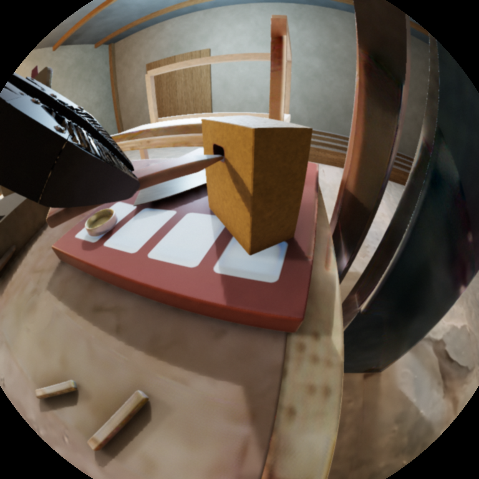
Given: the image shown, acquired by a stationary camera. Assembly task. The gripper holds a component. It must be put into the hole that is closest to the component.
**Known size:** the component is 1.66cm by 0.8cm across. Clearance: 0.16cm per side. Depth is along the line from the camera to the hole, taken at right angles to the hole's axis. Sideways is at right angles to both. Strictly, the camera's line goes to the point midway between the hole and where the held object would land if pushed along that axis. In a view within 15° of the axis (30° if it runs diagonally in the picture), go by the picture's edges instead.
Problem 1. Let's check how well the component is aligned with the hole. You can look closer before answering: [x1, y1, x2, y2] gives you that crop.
[130, 70, 270, 210]
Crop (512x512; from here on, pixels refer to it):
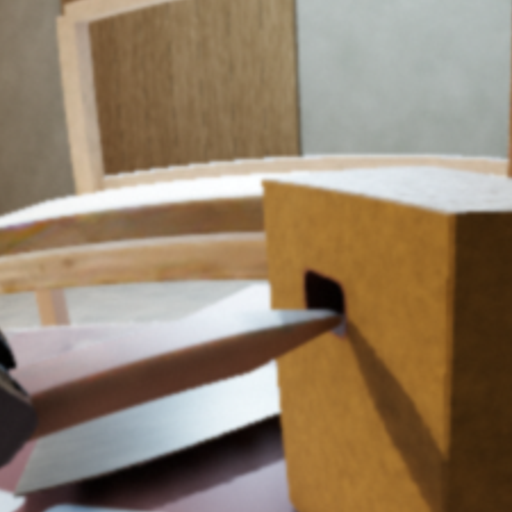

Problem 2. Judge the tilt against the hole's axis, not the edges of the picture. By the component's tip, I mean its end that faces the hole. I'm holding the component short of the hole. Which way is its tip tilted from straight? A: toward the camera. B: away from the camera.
B

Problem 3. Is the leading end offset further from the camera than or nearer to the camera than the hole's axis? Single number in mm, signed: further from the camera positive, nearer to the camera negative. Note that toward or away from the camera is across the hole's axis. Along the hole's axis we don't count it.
-8.2

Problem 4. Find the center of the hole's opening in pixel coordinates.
(324, 302)

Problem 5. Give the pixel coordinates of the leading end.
(340, 317)

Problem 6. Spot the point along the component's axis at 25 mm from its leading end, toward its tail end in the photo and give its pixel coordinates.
(217, 345)

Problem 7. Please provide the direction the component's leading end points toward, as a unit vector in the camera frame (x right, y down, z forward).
[0.83, -0.37, 0.42]

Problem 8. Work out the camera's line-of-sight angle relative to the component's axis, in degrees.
62°

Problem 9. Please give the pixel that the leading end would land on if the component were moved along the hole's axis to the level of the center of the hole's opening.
(343, 316)

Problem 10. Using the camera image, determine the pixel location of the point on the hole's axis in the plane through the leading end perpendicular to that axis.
(321, 302)
